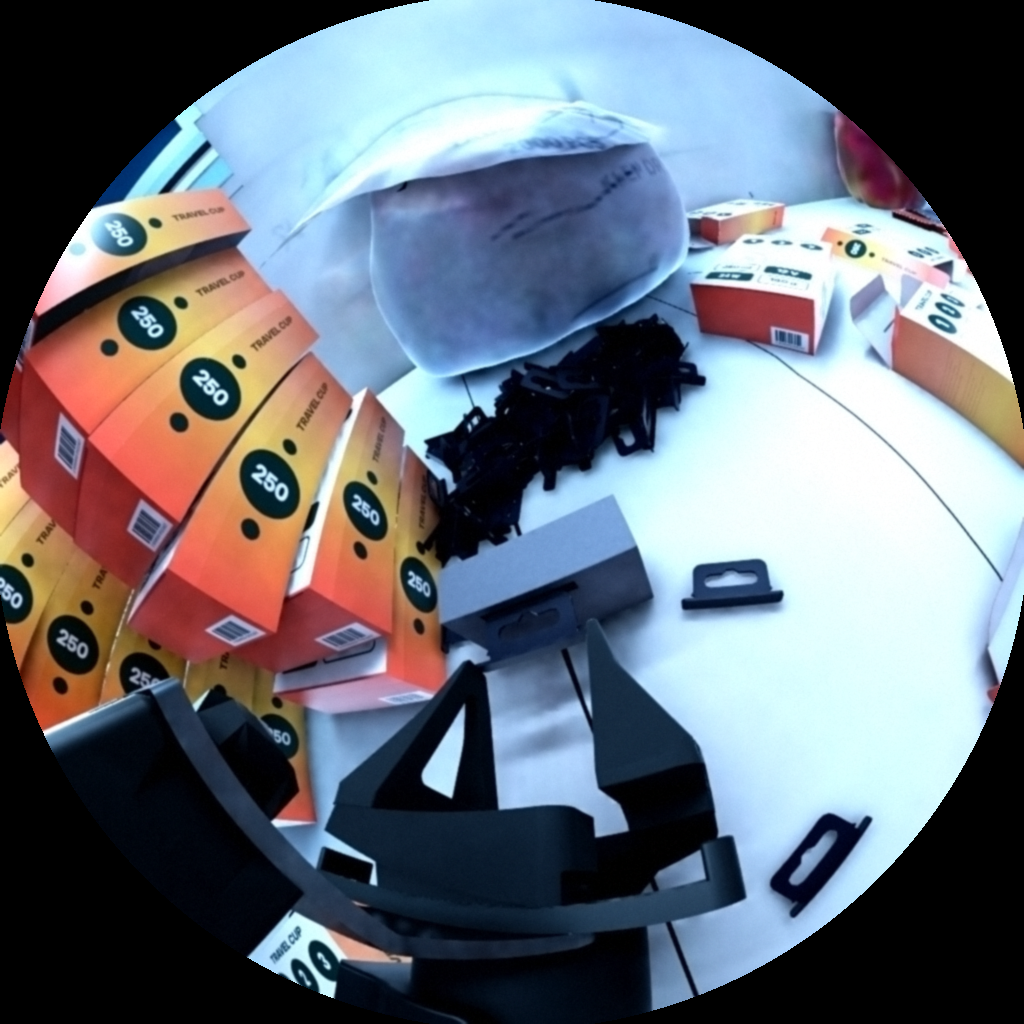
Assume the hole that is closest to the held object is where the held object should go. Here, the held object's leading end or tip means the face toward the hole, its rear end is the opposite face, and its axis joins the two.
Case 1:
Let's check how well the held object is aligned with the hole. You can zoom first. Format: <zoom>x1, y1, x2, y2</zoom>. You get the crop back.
<zoom>440, 520, 650, 730</zoom>
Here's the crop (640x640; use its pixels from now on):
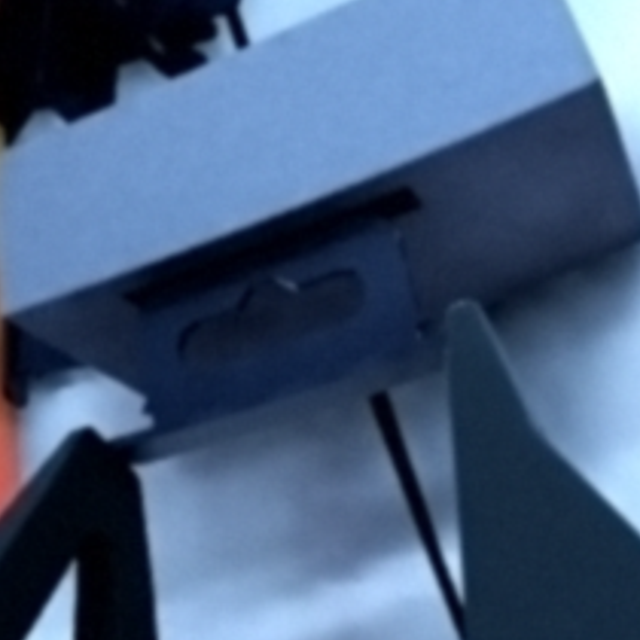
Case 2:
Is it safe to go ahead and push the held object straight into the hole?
Yes. It's lined up and straight, so push it straight in.
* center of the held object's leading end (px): (259, 256)
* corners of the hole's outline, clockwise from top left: (120, 295), (408, 185), (423, 206), (144, 311)
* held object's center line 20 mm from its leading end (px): (282, 382)
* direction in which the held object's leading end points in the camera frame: [-0.14, -0.71, 0.69]
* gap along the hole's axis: 0.0010 m
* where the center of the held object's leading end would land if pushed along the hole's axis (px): (258, 250)
